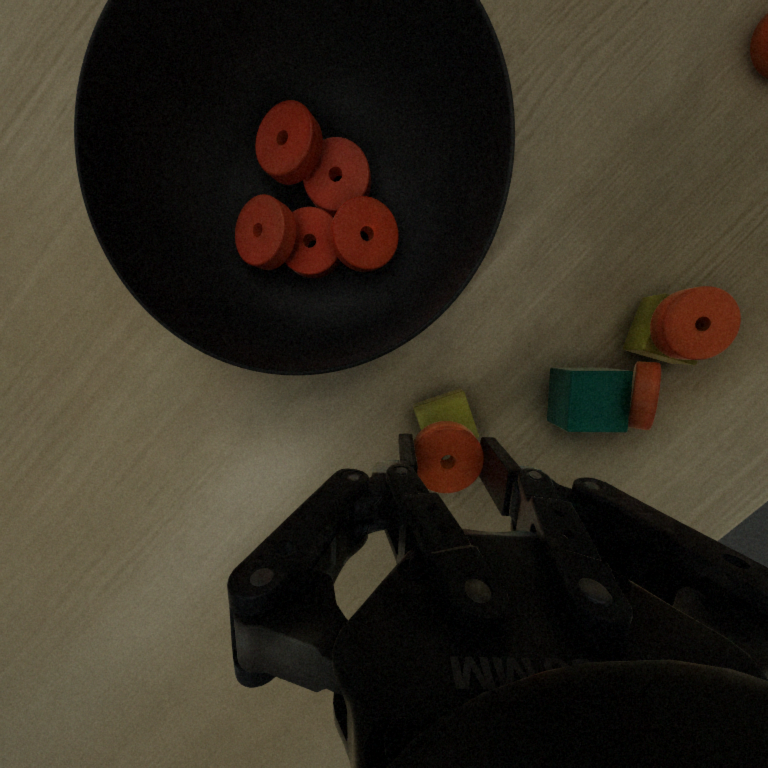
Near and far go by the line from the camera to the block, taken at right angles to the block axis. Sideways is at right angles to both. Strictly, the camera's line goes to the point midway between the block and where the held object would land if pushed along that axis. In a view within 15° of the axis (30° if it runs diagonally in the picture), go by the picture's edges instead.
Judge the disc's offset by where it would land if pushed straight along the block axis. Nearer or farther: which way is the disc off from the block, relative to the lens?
Farther

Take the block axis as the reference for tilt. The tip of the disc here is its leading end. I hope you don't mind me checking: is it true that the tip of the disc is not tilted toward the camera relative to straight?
No

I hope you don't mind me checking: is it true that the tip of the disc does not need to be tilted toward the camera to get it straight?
Yes

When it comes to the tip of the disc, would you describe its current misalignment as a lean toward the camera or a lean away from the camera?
Toward

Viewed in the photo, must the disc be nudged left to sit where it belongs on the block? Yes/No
No

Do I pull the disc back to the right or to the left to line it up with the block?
right

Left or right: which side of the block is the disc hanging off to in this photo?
left
